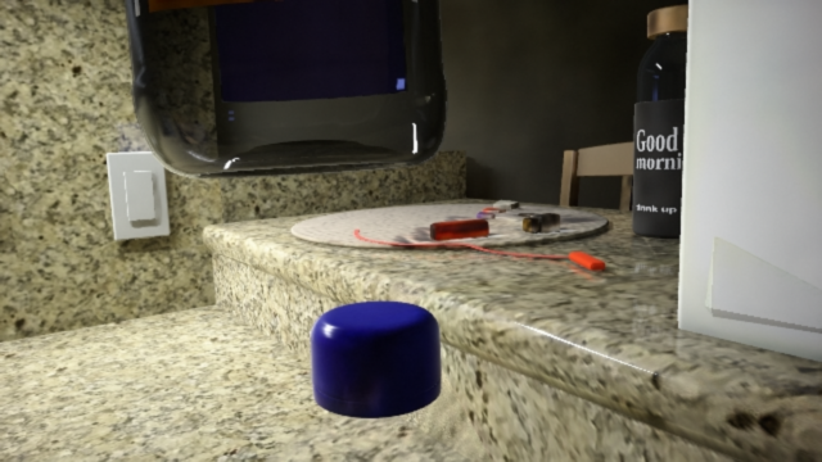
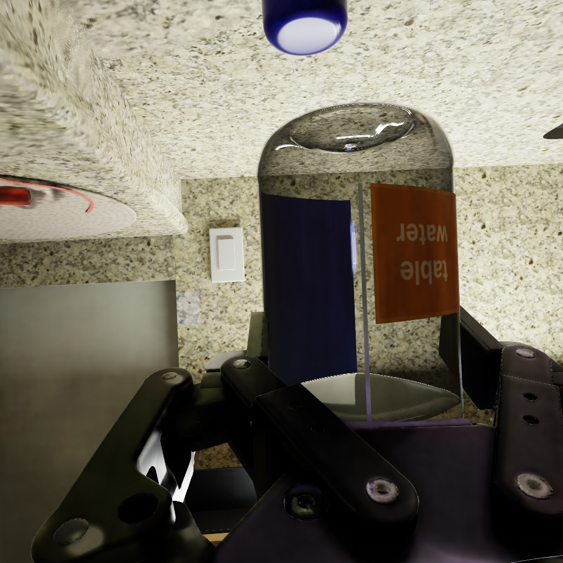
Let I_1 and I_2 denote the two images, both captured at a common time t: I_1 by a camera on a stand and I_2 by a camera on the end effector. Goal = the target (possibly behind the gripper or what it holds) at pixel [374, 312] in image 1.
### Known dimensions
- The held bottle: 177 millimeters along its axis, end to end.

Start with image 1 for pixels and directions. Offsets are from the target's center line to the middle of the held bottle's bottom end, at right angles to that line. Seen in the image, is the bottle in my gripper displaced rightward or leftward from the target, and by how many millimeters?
Leftward, 13.4 mm
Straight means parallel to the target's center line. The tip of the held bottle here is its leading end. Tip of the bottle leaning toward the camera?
Yes
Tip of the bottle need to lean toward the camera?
No
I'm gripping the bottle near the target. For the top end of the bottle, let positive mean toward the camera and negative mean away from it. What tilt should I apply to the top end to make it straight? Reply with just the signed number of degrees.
4
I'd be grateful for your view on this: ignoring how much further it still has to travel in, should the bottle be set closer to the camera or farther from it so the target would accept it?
farther
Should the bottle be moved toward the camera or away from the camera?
away from the camera
